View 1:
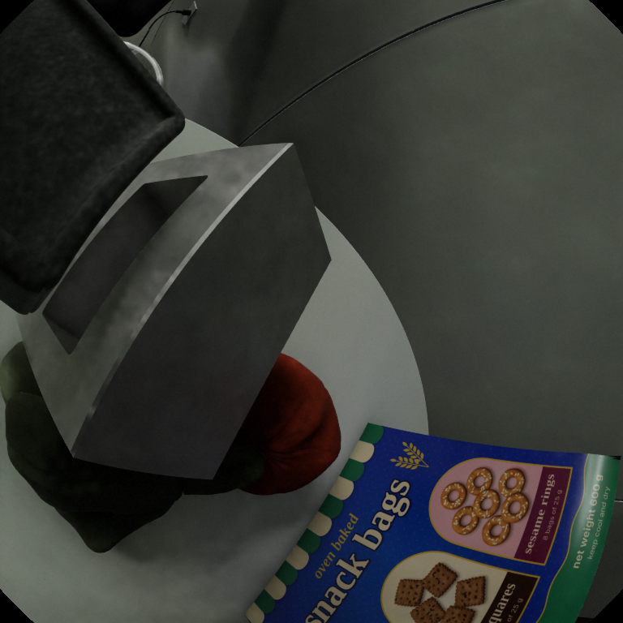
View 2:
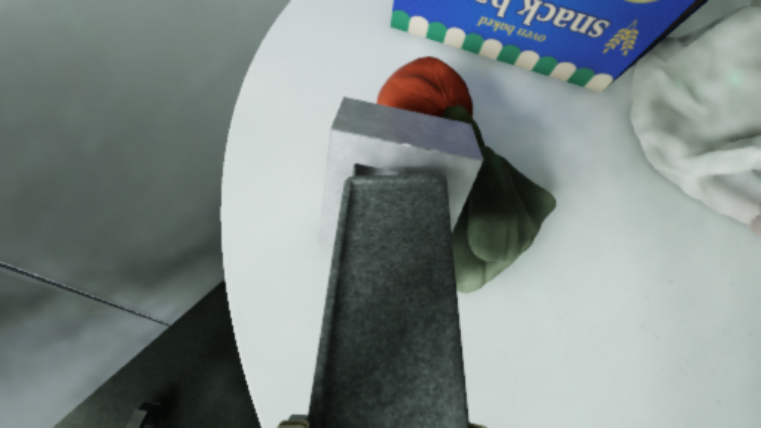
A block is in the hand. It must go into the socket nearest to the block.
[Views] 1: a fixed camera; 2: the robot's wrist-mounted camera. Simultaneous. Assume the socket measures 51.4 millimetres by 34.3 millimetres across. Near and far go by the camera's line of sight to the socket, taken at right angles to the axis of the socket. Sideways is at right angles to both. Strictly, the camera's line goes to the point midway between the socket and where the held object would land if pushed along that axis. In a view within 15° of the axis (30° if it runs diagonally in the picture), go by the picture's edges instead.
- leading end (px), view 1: (100, 216)
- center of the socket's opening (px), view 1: (109, 246)
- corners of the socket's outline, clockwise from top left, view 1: (144, 182), (210, 175), (69, 359), (41, 312)
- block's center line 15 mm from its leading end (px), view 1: (53, 172)
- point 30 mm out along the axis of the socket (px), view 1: (34, 159)
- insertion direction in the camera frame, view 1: [0.25, 0.52, 0.82]
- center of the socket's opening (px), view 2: (395, 199)
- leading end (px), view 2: (397, 195)
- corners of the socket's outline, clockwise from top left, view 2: (354, 162), (450, 182), (432, 230), (345, 214)
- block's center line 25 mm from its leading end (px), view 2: (396, 235)
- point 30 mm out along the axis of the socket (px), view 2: (393, 235)
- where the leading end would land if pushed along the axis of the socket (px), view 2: (397, 184)
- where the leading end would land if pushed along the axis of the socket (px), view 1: (127, 246)
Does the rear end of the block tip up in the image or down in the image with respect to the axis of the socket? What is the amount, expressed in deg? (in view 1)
6° down
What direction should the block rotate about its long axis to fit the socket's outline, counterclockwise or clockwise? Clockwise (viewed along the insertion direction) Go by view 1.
clockwise
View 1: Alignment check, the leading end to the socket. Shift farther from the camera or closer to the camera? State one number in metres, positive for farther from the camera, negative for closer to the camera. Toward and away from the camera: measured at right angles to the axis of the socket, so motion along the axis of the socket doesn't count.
0.009
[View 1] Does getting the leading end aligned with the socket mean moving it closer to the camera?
no
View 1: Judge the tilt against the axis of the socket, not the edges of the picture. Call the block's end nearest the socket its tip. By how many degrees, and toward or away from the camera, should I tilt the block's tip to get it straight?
12 degrees, away from the camera.
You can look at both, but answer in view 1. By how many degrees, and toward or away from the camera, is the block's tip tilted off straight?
12 degrees, toward the camera.
